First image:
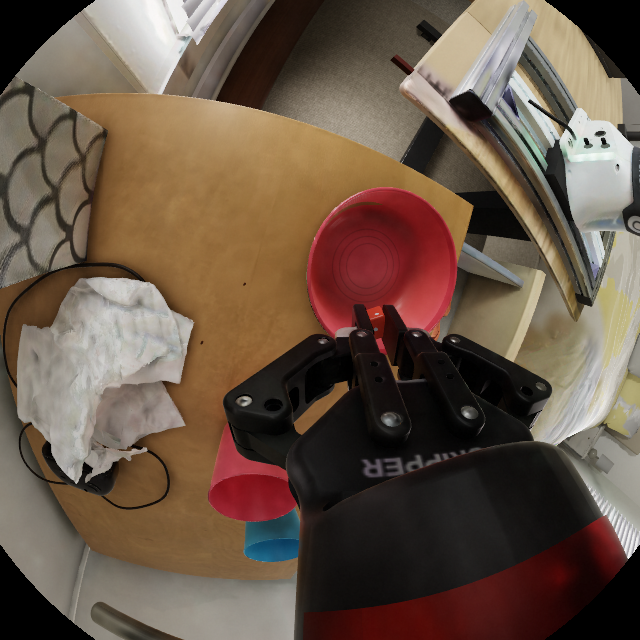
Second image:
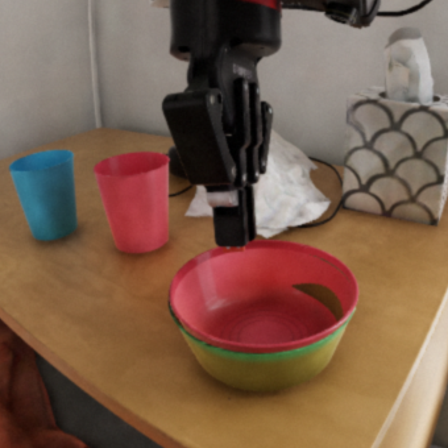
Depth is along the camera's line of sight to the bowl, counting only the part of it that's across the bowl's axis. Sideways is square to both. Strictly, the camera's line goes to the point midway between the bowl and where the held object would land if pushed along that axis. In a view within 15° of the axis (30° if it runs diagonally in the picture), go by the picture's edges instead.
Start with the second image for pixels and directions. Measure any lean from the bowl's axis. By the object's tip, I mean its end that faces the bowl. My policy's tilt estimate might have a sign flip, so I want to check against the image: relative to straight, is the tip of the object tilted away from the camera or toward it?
The tip is tilted toward the camera.
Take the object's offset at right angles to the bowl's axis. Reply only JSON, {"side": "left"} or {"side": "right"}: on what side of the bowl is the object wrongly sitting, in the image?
{"side": "left"}
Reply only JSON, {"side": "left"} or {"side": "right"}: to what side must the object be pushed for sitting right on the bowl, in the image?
{"side": "right"}
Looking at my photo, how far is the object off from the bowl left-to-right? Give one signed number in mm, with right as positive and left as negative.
-18 mm
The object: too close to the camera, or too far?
Too far
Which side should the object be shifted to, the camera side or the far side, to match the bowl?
The camera side, 27 mm.
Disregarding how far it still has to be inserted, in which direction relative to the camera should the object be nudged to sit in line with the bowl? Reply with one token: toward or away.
toward
